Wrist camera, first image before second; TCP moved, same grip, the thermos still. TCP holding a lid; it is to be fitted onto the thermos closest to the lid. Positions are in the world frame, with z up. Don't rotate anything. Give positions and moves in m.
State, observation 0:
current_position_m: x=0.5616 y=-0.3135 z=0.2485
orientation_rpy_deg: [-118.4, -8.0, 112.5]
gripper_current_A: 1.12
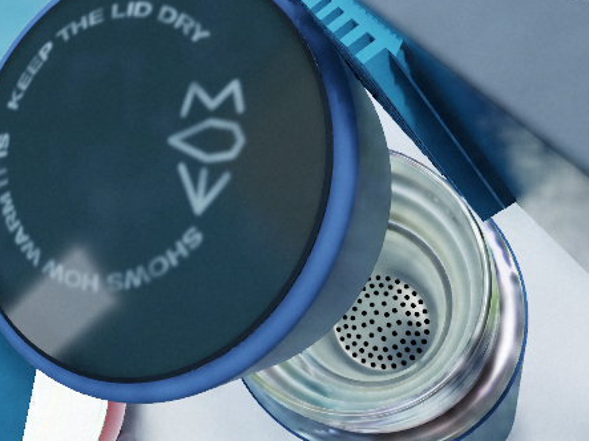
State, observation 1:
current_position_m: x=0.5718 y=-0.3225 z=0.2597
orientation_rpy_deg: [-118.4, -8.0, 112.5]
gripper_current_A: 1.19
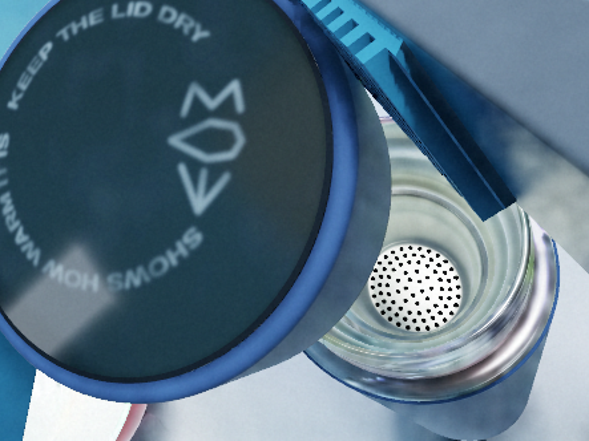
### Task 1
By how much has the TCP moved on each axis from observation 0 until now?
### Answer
x=0.0102 y=-0.0090 z=0.0112
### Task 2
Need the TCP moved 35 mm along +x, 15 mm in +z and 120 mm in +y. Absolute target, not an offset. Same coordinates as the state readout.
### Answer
x=0.6068 y=-0.2025 z=0.2747
